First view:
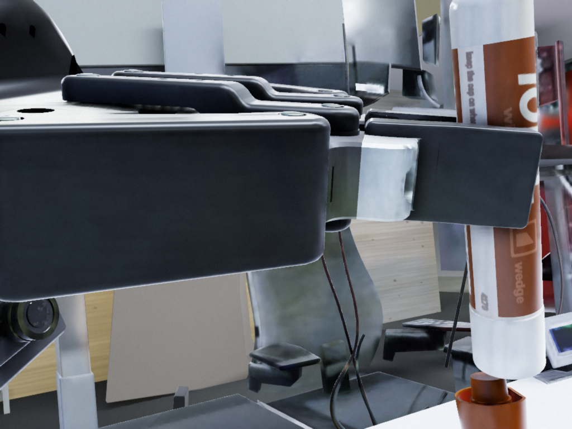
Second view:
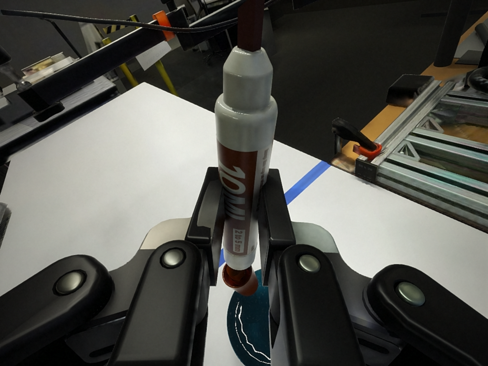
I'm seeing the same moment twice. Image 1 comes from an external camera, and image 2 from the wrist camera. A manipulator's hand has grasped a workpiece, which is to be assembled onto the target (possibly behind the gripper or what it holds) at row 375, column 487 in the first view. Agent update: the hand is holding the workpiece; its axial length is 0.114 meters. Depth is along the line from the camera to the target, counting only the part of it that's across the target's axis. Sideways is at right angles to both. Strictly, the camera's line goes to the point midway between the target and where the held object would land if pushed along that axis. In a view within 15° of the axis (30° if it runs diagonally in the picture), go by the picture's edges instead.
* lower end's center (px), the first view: (508,360)
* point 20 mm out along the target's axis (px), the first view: (478,303)
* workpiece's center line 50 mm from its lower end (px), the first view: (499,178)
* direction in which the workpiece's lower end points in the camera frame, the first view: [0.16, 0.95, 0.27]
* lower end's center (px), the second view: (239,254)
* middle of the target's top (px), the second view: (233,268)
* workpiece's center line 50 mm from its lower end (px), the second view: (242,199)
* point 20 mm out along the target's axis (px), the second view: (221,252)
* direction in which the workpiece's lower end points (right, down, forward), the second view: [-0.04, 0.68, 0.73]
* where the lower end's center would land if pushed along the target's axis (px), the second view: (242,258)
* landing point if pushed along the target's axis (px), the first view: (510,379)

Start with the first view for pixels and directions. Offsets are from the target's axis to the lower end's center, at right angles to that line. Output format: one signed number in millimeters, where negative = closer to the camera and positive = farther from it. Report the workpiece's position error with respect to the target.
-4

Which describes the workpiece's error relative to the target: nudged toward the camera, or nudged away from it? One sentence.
It's nudged toward the camera.

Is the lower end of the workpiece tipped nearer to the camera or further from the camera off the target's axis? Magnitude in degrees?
further, 19 degrees

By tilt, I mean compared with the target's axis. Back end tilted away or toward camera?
toward
